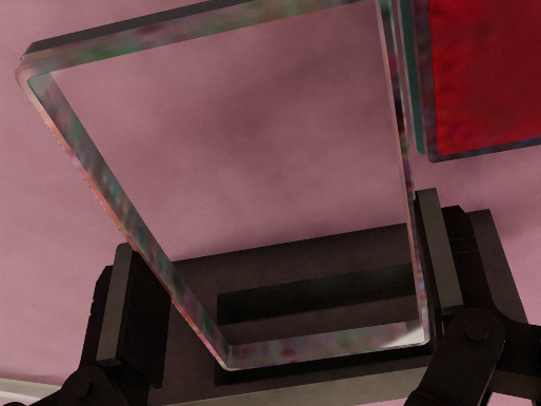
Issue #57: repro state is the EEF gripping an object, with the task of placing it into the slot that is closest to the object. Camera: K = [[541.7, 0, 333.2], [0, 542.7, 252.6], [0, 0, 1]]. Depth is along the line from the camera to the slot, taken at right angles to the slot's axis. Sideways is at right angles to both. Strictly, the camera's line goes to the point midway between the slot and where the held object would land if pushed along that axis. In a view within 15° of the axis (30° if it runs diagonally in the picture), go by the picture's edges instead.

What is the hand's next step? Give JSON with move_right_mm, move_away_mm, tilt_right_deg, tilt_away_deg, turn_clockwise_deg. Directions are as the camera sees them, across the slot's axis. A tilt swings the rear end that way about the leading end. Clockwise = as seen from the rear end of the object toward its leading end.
{"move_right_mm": -2.1, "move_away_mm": 0.4, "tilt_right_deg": -1, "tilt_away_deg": -5, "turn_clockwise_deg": -1}

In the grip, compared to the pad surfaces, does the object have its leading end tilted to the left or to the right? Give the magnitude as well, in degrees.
2° left

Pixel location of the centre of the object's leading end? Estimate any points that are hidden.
x=325, y=347

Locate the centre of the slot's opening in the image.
x=320, y=352

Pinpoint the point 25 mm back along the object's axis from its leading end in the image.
x=312, y=309

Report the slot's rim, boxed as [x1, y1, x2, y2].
[213, 317, 434, 387]

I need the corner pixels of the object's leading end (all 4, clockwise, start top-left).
x=227, y=349, x=424, y=322, x=429, y=345, x=225, y=373

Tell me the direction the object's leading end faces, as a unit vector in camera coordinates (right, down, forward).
[0.16, 0.64, 0.75]

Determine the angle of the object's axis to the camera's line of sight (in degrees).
32

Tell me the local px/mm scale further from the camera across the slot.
2.4

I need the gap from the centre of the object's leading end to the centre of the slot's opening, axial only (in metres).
0.0027

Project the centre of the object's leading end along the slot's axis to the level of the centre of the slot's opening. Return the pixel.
x=326, y=350
